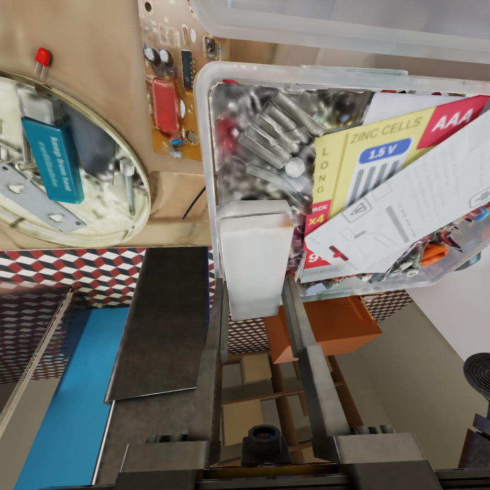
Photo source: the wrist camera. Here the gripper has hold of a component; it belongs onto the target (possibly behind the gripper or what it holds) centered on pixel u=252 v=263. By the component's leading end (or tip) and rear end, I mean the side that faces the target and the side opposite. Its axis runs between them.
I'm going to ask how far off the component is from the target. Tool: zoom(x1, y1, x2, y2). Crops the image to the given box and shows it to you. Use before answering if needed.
zoom(150, 140, 340, 330)
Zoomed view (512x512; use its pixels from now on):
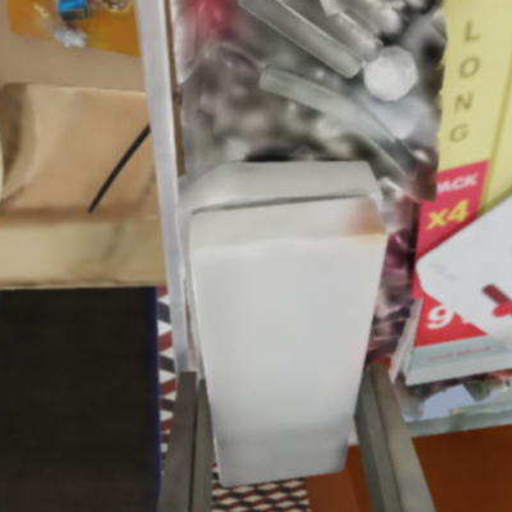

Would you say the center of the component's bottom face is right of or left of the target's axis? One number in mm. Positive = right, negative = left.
0

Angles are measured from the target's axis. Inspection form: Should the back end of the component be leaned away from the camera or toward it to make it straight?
The back end should be leaned 4° away from the camera.

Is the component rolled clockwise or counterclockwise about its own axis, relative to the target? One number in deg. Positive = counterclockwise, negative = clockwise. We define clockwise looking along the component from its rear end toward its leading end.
1

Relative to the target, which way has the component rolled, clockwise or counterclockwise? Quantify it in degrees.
1 deg counterclockwise

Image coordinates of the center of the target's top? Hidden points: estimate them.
(276, 332)

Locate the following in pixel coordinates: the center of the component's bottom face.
(281, 353)

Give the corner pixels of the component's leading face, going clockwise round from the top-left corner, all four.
(188, 212), (377, 195), (337, 439), (219, 454)

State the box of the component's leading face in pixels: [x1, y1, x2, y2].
[188, 195, 377, 454]

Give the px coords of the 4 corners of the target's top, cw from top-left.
(171, 204), (389, 185), (338, 409), (204, 428)

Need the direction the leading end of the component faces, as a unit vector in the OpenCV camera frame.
[-0.13, -0.66, 0.74]

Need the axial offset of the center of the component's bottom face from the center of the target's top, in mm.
6

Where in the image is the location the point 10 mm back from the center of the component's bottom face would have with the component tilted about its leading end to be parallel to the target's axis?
(289, 388)

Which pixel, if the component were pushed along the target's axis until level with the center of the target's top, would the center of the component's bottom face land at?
(276, 332)
